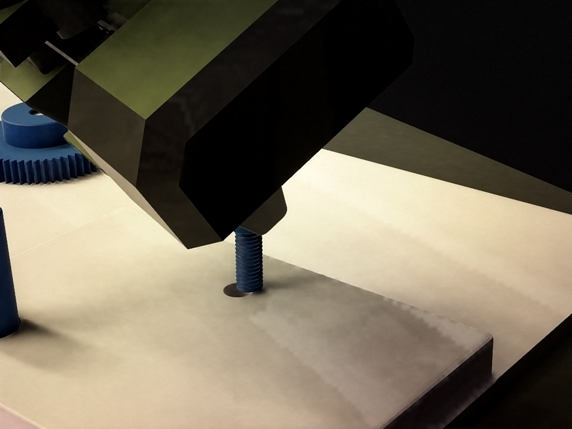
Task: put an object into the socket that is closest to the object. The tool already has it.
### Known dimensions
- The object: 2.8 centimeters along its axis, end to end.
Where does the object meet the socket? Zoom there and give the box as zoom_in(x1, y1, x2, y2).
zoom_in(200, 220, 300, 320)
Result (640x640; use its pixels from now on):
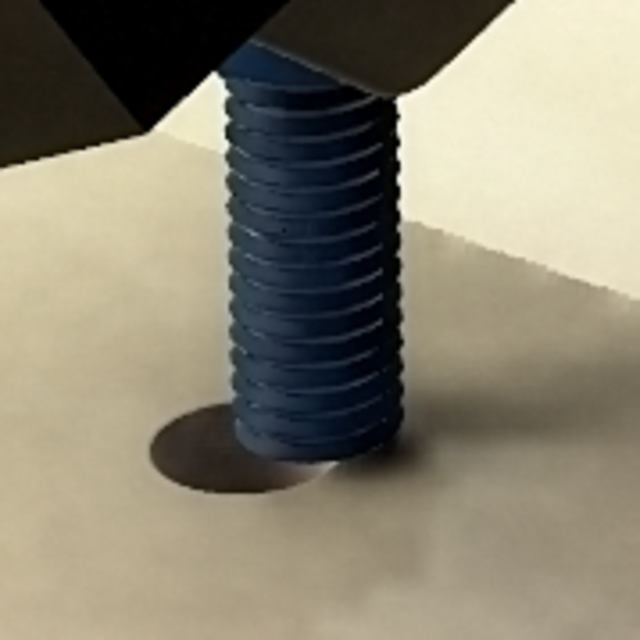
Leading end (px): (318, 424)
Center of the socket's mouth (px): (247, 444)
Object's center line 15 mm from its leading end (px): (312, 136)
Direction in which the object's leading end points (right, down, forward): [0.00, 0.91, 0.40]
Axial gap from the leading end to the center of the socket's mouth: 0.001 m
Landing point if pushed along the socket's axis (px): (318, 436)
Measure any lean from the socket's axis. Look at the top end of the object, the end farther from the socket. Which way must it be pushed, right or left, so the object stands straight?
Left
